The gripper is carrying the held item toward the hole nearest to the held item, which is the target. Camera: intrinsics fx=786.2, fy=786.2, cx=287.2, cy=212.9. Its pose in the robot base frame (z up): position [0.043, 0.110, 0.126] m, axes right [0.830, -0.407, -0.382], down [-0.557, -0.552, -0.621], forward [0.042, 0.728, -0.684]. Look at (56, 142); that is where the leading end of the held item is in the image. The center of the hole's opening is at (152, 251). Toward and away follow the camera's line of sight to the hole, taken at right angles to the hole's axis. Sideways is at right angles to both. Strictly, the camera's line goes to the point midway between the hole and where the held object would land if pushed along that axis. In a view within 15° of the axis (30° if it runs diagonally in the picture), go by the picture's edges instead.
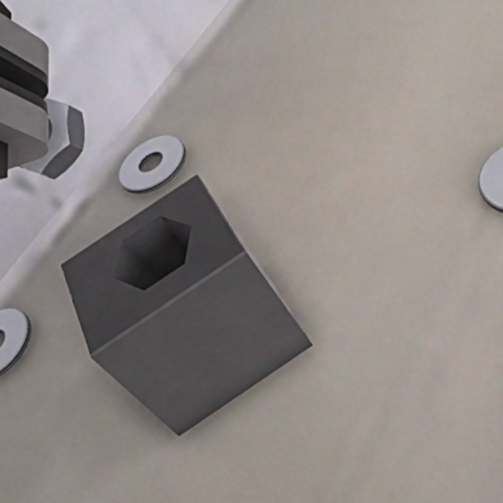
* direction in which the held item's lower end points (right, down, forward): [0.45, 0.25, 0.86]
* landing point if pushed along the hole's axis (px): (146, 247)
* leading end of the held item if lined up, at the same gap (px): (62, 146)
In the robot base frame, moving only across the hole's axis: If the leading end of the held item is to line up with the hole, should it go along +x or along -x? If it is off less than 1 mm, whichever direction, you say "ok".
ok
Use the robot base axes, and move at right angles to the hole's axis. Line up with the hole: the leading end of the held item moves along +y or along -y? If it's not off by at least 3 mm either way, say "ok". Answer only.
ok
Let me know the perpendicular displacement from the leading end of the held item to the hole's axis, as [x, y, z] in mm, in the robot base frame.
[0.6, -1.9, 0.0]
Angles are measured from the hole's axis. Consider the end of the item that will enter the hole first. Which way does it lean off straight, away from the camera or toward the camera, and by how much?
Away from the camera, 15°
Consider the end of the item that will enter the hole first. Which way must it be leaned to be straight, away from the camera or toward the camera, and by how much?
Toward the camera, 15°
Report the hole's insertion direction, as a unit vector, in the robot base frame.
[0.00, 0.00, -1.00]
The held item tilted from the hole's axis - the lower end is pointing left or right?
right
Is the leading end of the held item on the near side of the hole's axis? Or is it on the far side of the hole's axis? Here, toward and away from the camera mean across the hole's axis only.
far side
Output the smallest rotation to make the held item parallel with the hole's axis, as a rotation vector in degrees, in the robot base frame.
[-18, 16, 0]
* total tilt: 24 degrees
